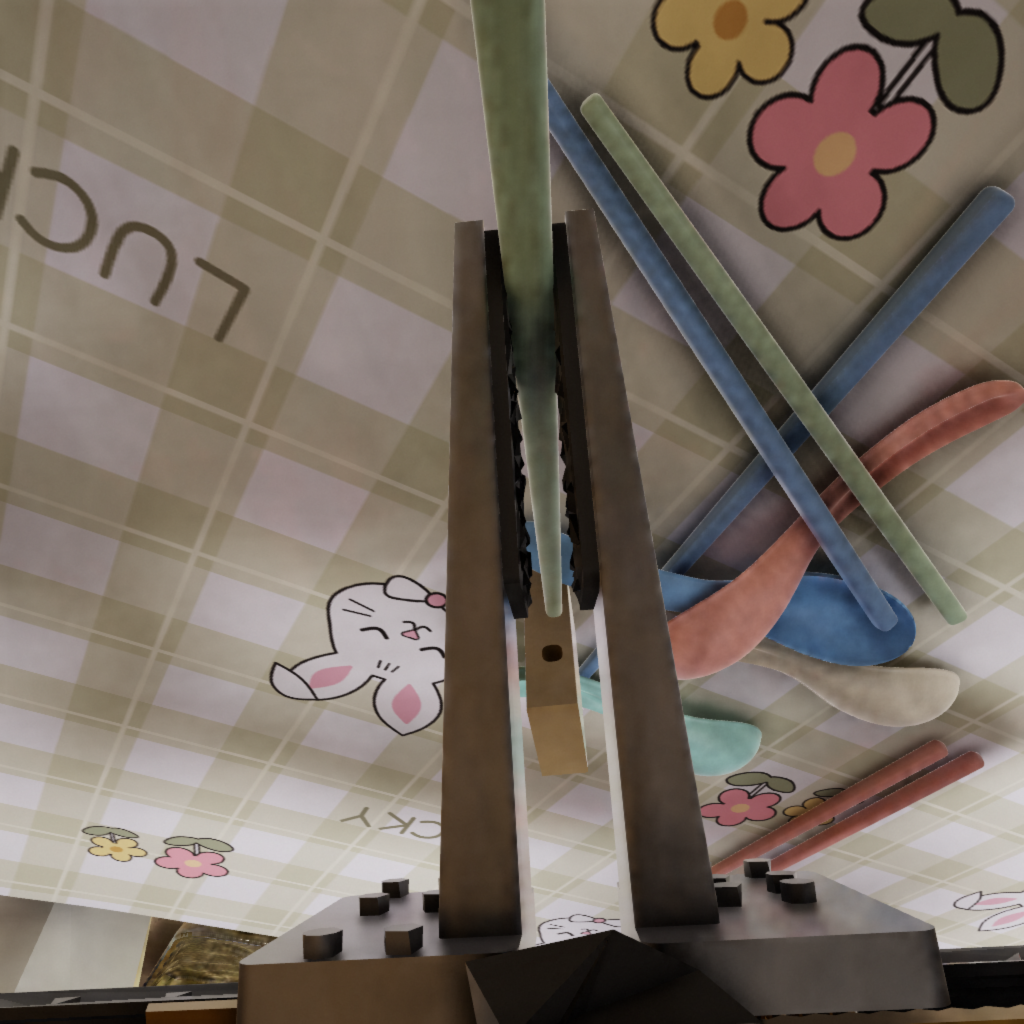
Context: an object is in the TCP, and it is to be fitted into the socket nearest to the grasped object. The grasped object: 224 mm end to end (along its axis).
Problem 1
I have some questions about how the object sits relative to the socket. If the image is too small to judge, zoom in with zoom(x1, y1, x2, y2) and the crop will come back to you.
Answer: zoom(470, 540, 640, 710)
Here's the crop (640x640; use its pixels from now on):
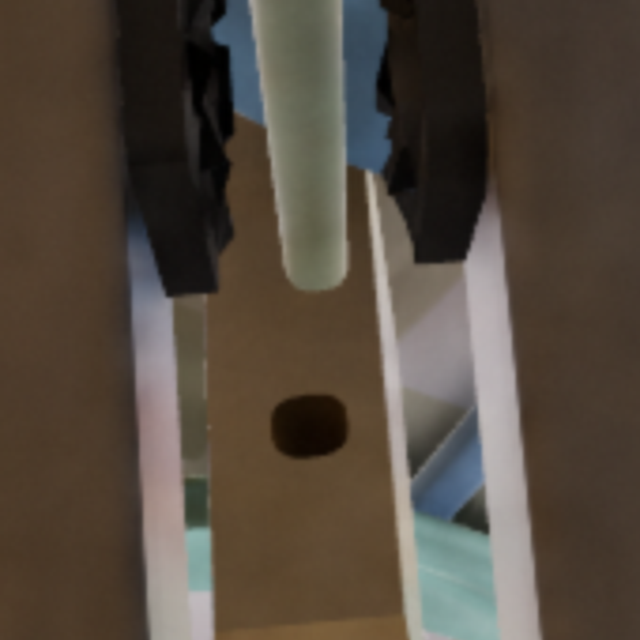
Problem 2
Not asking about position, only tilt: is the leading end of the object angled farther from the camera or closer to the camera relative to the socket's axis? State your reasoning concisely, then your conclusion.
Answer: If it were straight, the object would be seen about 41° from end-on
It's seen about 20° from end-on
Its rear end leans 41 - 20 = 21° closer to the camera, so its leading end points farther from the camera
Final answer: Farther
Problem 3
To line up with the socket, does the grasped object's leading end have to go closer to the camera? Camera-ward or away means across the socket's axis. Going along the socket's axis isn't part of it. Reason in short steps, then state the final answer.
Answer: Leading end at (316, 265), socket at (309, 425)
Gap along the axis ≈ 17.7 mm
Pushed straight in, it lands at (339, 403)
Its miss has a component of 16.7 px farther from the camera
Scale that way ≈ 9.67 px/mm
Offset = 16.7 / 9.67 = 1.7 mm
Final answer: Yes
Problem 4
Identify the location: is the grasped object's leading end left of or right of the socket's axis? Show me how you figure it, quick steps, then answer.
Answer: Leading end at (316, 265), socket at (309, 425)
Gap along the axis ≈ 17.7 mm
Pushed straight in, it lands at (339, 403)
Its miss has a component of 33.0 px right
Scale that way ≈ 12.04 px/mm
Offset = 33.0 / 12.04 = 2.7 mm
Final answer: Right
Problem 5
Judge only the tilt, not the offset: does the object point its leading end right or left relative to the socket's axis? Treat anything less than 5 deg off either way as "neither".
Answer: neither
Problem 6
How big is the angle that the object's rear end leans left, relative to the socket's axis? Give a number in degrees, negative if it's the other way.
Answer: -2
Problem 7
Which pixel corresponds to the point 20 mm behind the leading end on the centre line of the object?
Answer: (308, 170)
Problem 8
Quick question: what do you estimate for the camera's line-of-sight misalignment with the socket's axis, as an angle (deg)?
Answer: 38
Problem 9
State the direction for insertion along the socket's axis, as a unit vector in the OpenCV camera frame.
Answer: [0.15, 0.74, 0.66]
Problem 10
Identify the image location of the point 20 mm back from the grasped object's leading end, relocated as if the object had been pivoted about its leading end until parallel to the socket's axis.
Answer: (286, 90)
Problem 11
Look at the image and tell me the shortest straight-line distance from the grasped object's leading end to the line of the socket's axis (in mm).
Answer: 3.2
